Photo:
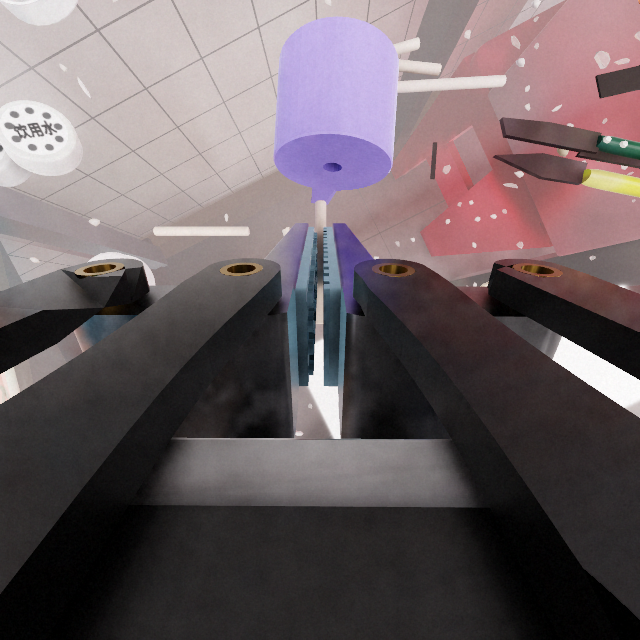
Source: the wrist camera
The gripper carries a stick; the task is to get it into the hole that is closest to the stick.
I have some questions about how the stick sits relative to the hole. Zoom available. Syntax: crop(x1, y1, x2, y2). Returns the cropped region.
crop(220, 130, 400, 310)
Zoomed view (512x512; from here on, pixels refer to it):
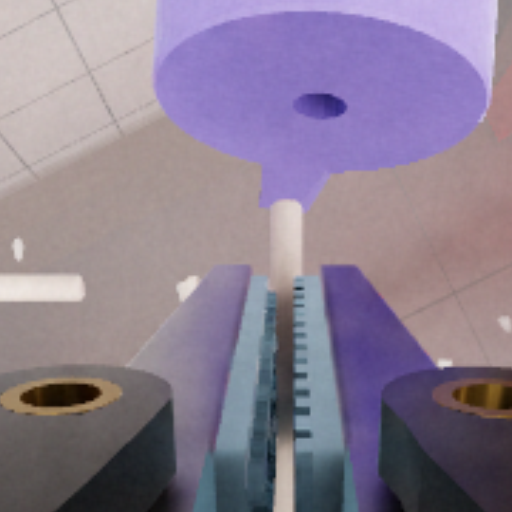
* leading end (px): (286, 203)
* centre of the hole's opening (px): (319, 106)
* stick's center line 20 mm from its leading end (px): (286, 354)
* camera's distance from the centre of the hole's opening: 12.6 cm
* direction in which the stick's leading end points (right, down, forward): [0.00, -1.00, 0.01]
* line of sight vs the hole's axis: 65°

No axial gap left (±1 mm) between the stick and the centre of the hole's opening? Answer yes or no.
no
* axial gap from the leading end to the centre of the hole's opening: 11.2 mm
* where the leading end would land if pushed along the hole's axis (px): (291, 118)
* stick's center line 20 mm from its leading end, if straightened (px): (277, 355)

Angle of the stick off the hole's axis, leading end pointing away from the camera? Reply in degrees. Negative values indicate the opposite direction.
2

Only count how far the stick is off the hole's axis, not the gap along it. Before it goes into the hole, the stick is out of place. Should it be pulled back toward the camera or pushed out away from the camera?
Pulled back

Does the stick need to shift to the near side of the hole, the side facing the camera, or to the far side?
near
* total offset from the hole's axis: 5.2 mm
